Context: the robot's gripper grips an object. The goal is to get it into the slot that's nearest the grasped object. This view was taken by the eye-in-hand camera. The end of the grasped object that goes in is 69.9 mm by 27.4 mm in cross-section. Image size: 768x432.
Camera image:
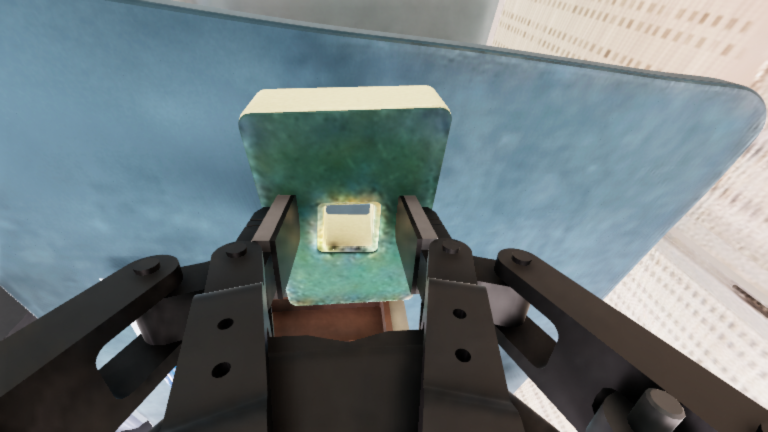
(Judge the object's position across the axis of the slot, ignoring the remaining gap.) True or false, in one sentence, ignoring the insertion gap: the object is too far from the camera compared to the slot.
True, it is too far from the camera.
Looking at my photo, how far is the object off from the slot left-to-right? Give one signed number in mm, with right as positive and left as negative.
+16.9 mm
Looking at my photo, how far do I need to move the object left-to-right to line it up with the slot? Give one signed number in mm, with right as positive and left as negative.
-16.9 mm
